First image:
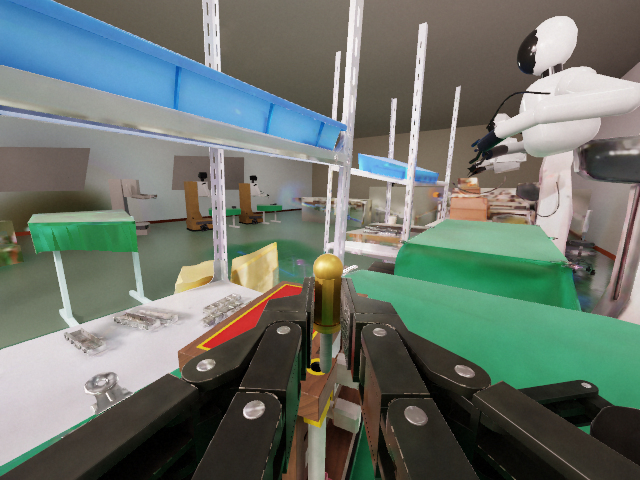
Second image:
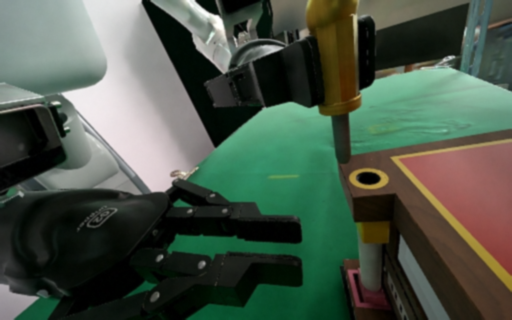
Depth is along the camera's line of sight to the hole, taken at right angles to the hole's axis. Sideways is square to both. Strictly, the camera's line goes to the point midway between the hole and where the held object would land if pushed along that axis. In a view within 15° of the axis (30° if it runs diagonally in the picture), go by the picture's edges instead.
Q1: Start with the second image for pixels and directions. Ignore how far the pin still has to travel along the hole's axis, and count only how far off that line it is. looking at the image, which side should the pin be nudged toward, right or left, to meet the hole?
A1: right

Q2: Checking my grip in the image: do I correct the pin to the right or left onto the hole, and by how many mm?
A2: Right, 8 mm

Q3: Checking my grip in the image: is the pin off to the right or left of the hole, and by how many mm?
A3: Left, 8 mm

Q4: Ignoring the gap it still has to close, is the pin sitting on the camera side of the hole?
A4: No

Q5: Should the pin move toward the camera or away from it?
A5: toward

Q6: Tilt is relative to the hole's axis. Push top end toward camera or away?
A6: away

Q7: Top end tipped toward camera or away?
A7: toward
